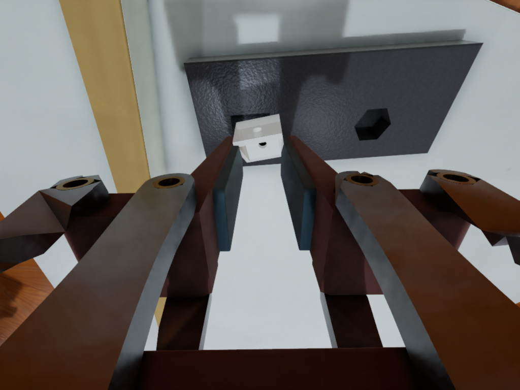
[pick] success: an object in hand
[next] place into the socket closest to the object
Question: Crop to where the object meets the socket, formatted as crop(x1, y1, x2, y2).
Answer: crop(210, 70, 310, 170)
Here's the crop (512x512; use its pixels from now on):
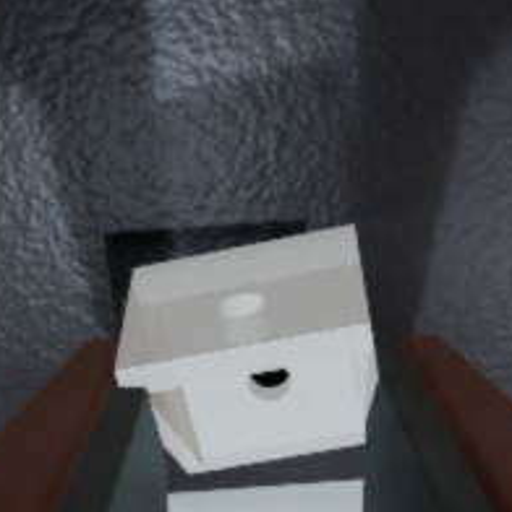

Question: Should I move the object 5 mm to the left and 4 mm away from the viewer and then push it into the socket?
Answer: Not yet. Swing the object's tail end 3° to the right, pivoting on its leading end. Turn it 9° clockwise, as seen from its tail end. Then make that move, and push it straight in.

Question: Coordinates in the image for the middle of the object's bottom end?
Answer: (265, 351)

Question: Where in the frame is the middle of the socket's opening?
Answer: (212, 325)

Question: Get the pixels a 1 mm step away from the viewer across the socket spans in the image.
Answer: 8.3

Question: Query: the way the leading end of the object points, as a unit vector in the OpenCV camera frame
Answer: [0.00, -0.67, 0.74]

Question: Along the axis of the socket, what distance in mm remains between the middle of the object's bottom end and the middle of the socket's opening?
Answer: 17 mm

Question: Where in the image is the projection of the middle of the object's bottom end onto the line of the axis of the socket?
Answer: (216, 395)
